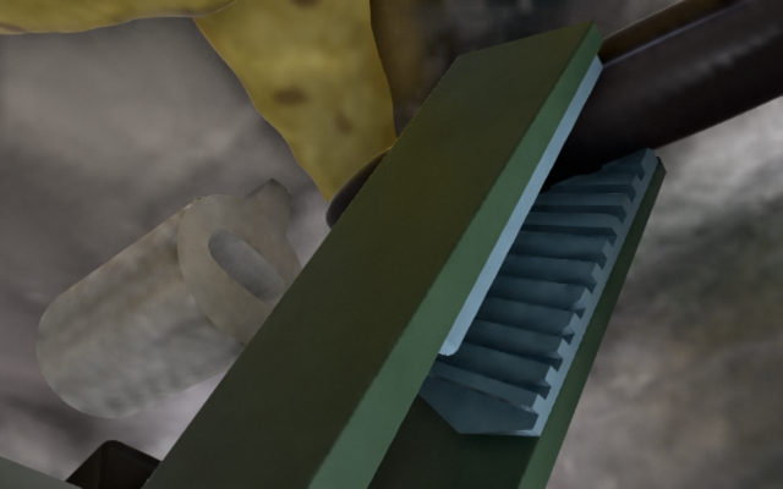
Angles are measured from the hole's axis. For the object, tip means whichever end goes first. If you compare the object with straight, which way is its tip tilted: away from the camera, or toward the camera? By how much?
Away from the camera, 5 degrees

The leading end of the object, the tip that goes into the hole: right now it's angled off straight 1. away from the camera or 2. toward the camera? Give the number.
1

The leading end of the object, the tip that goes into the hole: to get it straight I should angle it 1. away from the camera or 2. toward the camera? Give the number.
2

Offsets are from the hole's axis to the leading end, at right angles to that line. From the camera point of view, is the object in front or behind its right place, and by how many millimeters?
Behind, 5 mm

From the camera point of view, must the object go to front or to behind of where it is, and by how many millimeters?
To front, 5 mm

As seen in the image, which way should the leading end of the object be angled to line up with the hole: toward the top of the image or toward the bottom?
bottom

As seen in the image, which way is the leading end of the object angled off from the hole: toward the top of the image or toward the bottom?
top

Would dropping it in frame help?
No

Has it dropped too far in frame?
Yes

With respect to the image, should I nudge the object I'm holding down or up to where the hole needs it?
up
